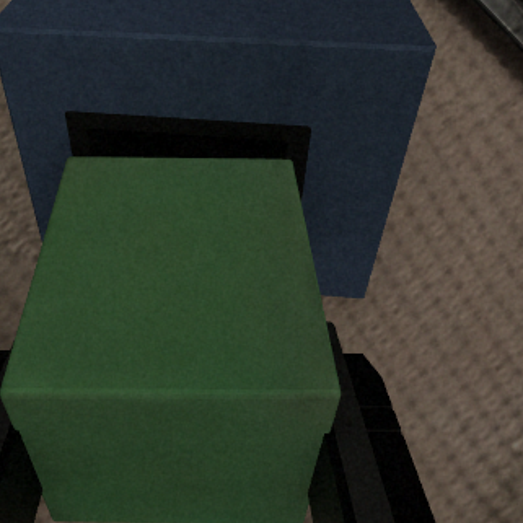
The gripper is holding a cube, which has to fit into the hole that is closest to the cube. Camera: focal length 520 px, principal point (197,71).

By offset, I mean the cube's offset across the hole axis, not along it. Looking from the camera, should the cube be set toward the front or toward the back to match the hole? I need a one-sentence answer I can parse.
It should be set toward the back.
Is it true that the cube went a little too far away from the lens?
No
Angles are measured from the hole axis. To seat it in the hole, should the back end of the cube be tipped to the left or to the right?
left
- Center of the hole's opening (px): (187,205)
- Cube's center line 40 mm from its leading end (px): (174,407)
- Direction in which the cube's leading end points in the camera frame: [0.02, -0.55, 0.84]
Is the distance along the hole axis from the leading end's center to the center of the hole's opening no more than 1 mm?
No
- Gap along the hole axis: 15.1 mm
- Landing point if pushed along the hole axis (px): (189,187)
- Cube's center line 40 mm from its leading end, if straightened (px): (157,406)
